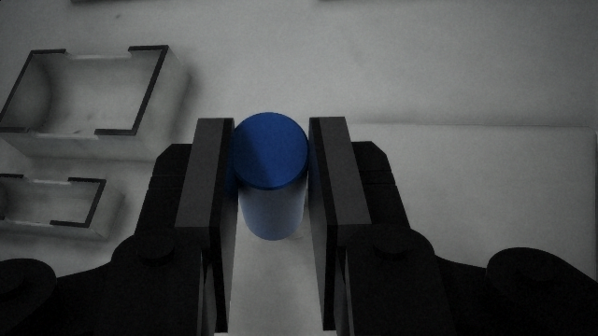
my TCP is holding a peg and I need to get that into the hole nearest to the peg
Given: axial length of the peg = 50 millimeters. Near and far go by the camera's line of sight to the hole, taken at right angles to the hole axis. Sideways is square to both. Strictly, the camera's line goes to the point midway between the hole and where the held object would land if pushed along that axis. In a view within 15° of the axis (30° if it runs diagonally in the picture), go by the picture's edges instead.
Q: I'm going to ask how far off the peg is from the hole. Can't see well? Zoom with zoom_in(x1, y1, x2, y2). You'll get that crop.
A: zoom_in(70, 16, 390, 336)
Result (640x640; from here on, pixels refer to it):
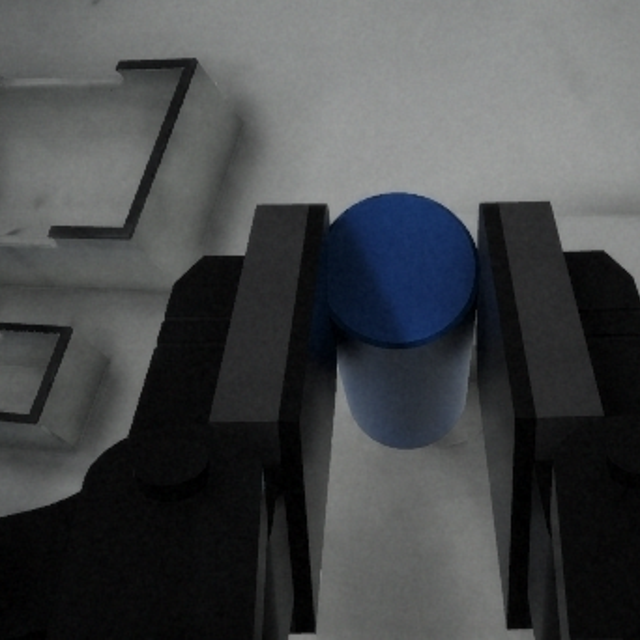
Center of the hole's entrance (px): [448, 392]
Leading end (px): [406, 391]
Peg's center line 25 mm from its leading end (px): [404, 339]
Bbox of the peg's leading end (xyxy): [346, 333, 466, 450]
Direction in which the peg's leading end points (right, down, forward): [-0.03, 0.30, 0.95]
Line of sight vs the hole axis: 31.8°
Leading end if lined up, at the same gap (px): [404, 334]
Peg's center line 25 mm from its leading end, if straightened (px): [332, 302]
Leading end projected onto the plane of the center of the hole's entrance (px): [452, 445]
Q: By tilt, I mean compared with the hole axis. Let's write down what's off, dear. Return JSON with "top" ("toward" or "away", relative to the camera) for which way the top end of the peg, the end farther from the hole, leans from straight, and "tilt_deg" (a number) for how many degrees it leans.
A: {"top": "toward", "tilt_deg": 21.8}
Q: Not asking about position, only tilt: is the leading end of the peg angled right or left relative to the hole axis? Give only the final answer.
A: Left
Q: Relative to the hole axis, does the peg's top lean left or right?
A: Right
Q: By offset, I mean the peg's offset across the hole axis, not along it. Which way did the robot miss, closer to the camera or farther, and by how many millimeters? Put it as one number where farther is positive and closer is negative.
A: -7.6 mm
